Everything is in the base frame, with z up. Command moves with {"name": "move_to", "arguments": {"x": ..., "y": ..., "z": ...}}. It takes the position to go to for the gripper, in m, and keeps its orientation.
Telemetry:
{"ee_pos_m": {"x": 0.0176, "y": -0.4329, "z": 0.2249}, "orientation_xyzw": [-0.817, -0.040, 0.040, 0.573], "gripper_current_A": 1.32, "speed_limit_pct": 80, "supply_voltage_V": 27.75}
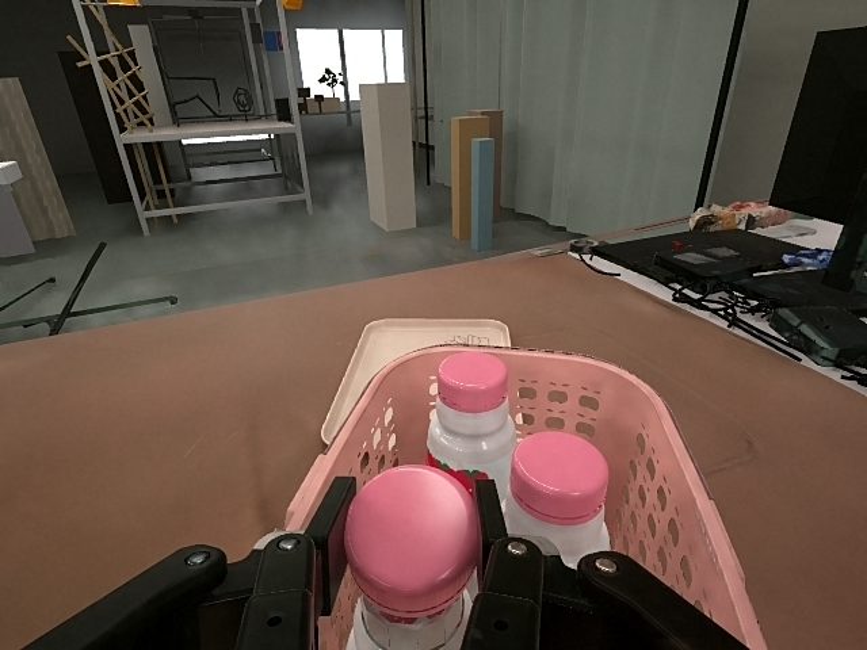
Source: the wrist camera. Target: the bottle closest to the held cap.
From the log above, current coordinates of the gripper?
{"x": 0.0176, "y": -0.4329, "z": 0.2249}
